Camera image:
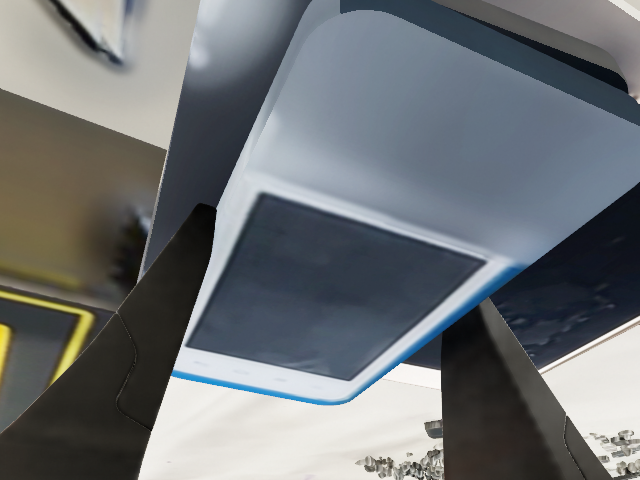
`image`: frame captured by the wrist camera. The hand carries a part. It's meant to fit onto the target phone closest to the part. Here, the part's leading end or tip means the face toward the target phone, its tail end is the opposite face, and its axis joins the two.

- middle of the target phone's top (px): (308, 264)
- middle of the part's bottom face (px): (338, 257)
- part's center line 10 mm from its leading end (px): (338, 293)
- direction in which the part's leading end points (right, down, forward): [0.03, -0.79, 0.62]
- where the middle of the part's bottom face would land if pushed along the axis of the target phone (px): (338, 247)
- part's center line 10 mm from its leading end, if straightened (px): (339, 293)

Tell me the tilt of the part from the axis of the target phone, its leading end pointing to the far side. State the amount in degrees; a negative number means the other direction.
+1

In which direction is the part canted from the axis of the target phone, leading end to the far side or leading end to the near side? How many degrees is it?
far side, 1°

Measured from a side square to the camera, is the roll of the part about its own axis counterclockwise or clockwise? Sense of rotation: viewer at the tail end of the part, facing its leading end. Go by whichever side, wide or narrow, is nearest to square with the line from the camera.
clockwise

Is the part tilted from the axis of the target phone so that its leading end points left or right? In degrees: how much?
right, 2°

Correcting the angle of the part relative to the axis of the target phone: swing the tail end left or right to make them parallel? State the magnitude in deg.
right, 2°

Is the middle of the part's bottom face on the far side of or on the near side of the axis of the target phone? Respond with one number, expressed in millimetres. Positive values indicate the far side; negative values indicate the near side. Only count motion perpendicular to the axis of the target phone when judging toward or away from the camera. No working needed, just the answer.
-6.5
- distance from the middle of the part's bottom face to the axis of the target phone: 9.7 mm
